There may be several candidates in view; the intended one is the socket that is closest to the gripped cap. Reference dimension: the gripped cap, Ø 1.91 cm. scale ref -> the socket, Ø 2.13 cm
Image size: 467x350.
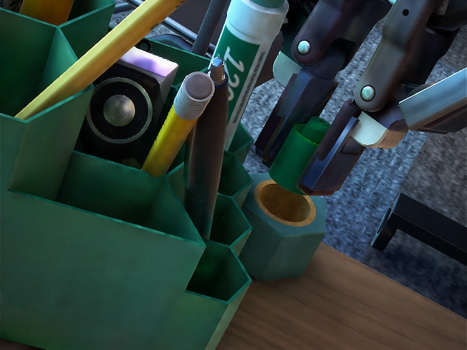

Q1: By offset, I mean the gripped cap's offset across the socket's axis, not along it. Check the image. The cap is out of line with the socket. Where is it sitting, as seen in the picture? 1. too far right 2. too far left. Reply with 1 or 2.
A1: 2
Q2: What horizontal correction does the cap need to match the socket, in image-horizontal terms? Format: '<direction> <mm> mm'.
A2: right 1.7 mm
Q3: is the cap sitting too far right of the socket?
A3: no
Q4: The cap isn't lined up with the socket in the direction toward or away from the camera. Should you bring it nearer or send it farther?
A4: Farther
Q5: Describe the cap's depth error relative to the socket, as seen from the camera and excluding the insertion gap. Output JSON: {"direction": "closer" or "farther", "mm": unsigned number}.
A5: {"direction": "closer", "mm": 1.9}
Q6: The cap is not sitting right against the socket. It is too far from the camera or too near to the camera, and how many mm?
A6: Too near to the camera, by 1.9 mm.
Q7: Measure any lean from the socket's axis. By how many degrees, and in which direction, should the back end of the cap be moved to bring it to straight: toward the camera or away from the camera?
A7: 13°, toward the camera
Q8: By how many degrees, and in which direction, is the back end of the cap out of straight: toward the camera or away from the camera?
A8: 13°, away from the camera
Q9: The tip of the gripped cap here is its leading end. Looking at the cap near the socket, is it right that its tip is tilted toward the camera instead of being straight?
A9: Yes
